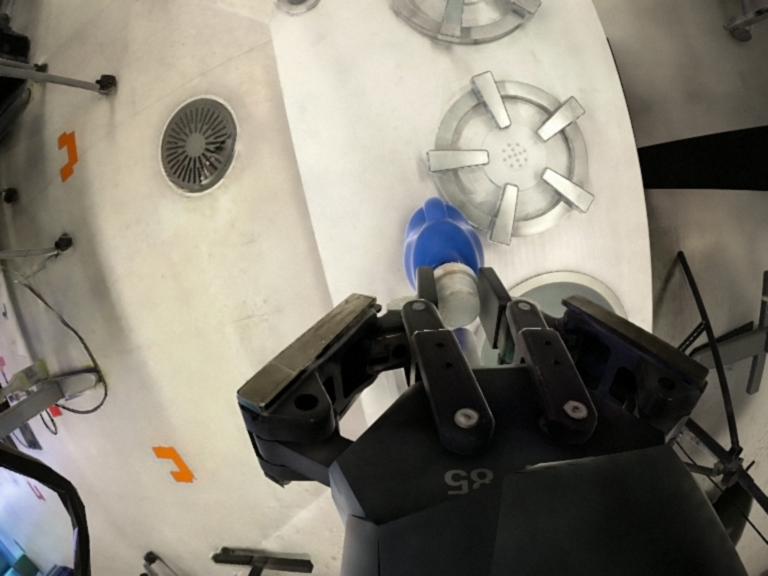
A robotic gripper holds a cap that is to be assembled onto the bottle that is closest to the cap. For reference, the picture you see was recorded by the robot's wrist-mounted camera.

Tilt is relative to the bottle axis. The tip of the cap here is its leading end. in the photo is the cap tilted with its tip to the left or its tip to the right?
left
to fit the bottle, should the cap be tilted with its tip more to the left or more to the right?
right
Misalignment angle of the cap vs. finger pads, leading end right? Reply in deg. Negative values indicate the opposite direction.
0.5
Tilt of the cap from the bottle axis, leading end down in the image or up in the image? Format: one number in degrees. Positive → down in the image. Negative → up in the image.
-12.9
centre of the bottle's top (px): (448, 276)
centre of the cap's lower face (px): (452, 285)
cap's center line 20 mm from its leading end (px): (457, 305)
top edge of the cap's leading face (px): (454, 261)
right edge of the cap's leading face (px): (477, 285)
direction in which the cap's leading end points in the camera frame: [0.04, -0.45, 0.89]
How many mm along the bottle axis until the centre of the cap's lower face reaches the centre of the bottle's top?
Unclear when looking along the axis: roughly 8 to 29 mm. A look from the side would help.
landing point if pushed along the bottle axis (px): (449, 277)
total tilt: 13.4°
